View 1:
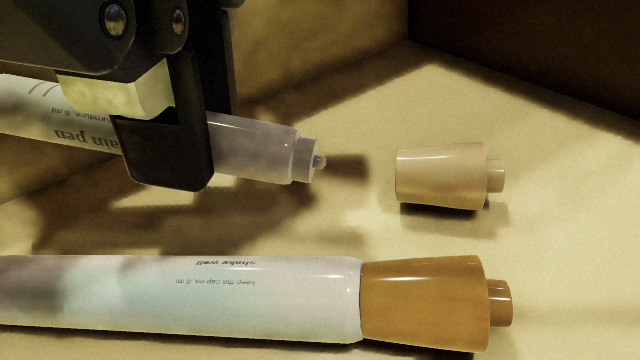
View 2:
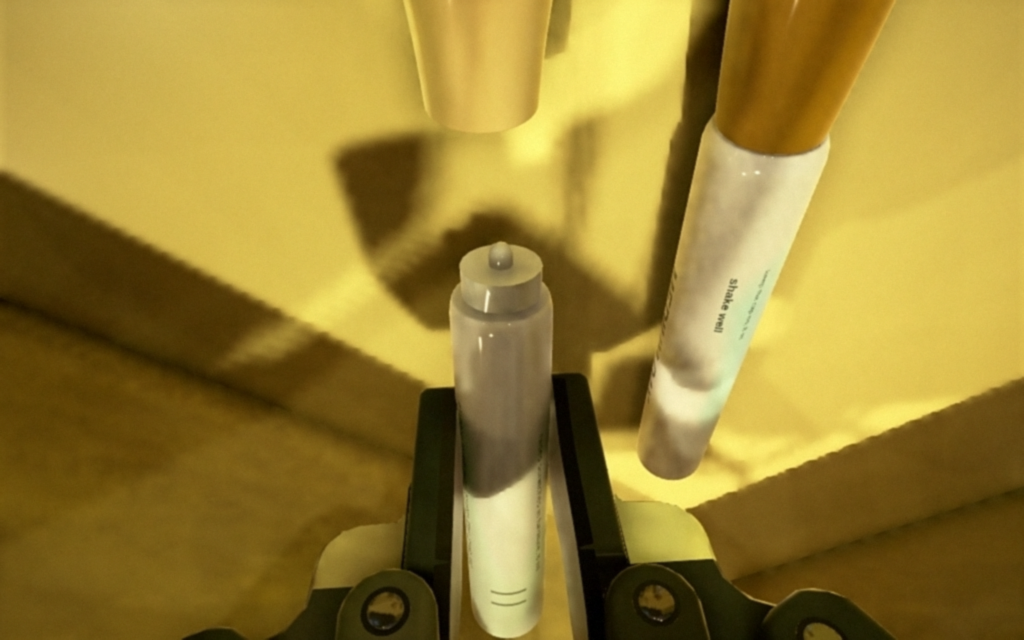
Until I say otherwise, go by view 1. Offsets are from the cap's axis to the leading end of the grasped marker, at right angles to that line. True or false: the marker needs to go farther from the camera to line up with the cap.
True

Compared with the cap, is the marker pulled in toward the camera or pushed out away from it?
Pulled in

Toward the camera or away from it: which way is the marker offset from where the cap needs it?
Toward

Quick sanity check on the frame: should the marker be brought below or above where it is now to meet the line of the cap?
Below

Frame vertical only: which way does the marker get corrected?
Toward the bottom

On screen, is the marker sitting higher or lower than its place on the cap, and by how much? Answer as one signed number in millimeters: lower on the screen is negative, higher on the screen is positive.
+3.2 mm

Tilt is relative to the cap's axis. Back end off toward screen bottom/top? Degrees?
Toward screen top, 10.2°

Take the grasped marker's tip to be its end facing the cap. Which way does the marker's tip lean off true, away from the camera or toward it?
Away

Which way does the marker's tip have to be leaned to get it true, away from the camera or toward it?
Toward

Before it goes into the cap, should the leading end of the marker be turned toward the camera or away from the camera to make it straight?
toward
